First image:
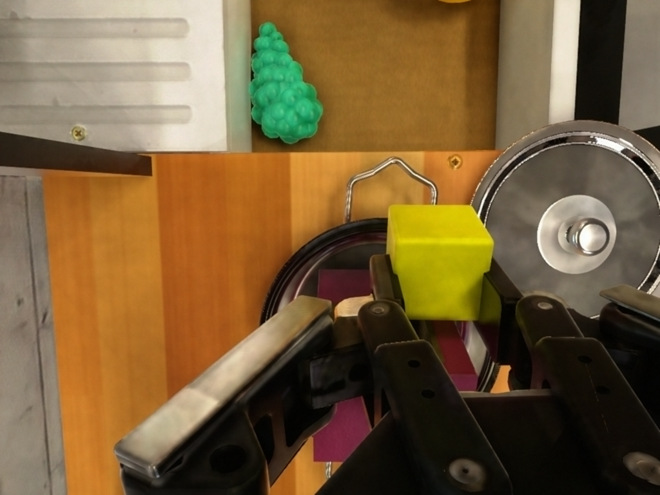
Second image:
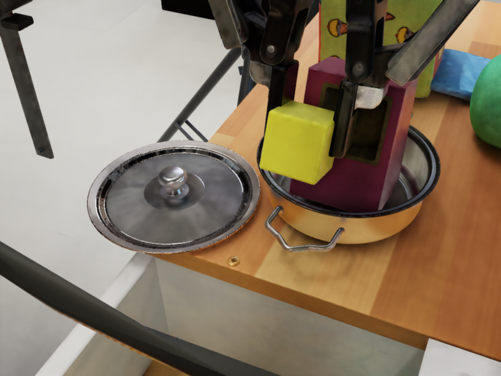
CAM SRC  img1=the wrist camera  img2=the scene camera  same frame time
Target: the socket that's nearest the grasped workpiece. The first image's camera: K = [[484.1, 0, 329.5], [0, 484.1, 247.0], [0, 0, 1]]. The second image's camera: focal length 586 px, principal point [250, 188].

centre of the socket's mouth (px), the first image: [381, 330]
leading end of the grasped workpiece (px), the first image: [429, 297]
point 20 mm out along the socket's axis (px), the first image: [384, 278]
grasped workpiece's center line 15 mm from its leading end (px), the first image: [433, 259]
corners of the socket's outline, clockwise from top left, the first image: [335, 306], [420, 306], [437, 359], [335, 358]
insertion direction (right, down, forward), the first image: [-0.01, 0.92, 0.40]
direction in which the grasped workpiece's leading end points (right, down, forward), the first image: [0.01, 0.90, 0.45]
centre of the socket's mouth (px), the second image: [350, 124]
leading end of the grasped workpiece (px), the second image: [311, 134]
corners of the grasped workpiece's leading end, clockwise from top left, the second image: [289, 98], [345, 113], [332, 168], [279, 153]
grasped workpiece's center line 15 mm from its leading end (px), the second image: [301, 141]
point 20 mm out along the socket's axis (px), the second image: [339, 134]
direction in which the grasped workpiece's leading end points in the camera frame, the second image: [0.40, -0.31, 0.86]
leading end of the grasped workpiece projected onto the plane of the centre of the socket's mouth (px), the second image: [316, 129]
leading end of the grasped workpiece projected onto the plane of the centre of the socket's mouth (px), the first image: [427, 319]
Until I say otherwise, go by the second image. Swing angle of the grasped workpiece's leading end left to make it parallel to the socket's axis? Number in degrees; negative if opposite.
-1
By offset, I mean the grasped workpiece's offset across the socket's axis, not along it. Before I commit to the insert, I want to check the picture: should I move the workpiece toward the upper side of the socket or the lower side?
Move it toward the upper side in the picture.
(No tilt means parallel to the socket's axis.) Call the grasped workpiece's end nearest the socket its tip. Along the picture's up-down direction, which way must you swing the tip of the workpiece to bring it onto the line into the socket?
Upward
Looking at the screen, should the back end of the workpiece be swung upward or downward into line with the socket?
downward
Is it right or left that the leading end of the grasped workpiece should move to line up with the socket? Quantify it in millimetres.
17.7 mm right
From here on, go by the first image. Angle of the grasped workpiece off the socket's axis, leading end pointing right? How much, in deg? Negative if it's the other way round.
0
